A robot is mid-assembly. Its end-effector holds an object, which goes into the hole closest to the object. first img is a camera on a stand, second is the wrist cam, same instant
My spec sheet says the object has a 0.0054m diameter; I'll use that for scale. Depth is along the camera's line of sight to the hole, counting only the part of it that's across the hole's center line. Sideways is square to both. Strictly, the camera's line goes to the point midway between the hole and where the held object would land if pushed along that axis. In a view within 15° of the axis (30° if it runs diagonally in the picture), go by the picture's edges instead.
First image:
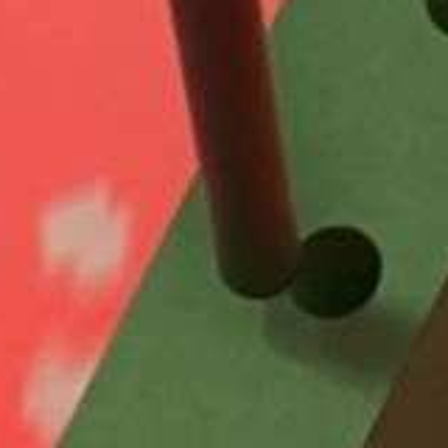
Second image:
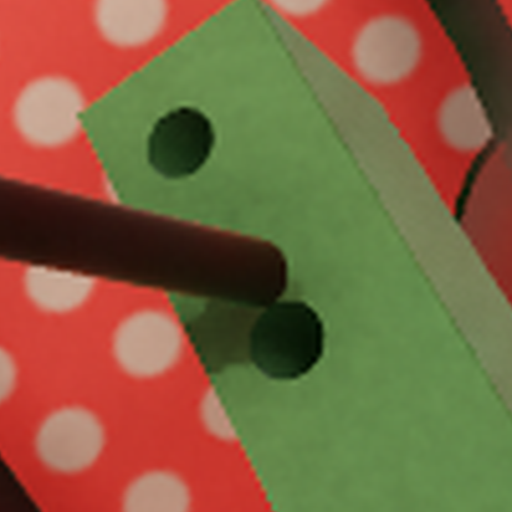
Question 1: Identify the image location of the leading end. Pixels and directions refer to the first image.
x=260, y=262
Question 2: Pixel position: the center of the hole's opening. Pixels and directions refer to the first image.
x=333, y=272
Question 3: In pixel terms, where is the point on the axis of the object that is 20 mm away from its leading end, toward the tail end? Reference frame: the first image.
x=236, y=124
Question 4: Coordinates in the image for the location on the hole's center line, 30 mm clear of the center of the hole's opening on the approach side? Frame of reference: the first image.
x=198, y=83
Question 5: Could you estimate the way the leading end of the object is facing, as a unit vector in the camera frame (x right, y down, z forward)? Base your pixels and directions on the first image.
[0.12, 0.41, 0.90]
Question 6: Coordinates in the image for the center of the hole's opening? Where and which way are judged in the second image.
x=286, y=340
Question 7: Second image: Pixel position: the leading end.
x=259, y=274
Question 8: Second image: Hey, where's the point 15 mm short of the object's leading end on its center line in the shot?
x=147, y=249
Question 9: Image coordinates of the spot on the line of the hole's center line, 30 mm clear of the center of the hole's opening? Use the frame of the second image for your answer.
x=90, y=212
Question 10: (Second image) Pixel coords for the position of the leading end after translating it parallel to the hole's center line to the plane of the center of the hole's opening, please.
x=293, y=297
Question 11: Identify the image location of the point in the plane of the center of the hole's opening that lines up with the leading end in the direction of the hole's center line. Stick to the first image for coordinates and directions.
x=286, y=298
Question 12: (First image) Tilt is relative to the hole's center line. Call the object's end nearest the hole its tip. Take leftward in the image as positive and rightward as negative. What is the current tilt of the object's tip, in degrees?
12°
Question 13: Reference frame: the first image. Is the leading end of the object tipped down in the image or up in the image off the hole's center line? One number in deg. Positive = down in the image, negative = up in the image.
1
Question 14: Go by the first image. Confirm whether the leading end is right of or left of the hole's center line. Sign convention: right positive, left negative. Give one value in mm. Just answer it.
-3.1
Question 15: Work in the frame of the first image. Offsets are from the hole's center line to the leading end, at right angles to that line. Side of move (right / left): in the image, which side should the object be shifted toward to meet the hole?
Right
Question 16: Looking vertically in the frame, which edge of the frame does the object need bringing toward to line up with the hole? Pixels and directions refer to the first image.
The top edge
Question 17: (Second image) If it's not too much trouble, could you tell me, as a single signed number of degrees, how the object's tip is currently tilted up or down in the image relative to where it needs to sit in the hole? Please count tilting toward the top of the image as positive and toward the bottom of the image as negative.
+12°
